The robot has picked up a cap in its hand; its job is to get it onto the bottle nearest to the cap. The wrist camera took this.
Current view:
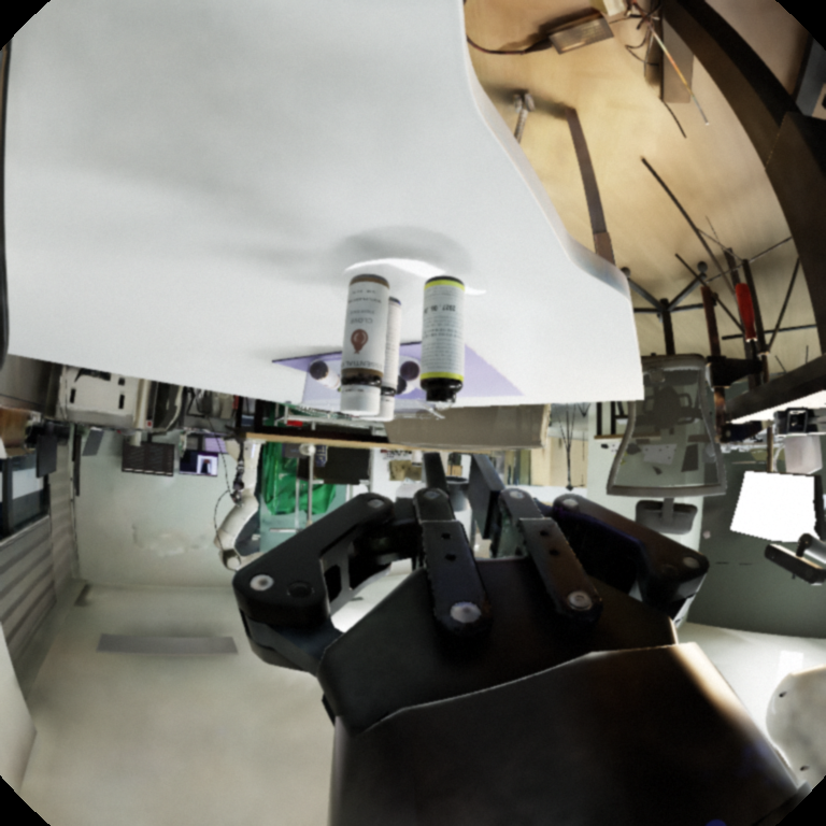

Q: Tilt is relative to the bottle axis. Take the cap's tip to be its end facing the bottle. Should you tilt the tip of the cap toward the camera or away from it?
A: away

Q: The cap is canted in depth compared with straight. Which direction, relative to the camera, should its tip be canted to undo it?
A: Away from the camera

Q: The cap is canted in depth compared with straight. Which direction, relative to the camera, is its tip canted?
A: Toward the camera

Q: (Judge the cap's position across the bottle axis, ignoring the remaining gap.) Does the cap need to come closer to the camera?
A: No.

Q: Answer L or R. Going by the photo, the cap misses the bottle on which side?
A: R

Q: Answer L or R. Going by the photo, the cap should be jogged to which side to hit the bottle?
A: L

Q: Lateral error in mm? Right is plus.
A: 6 mm
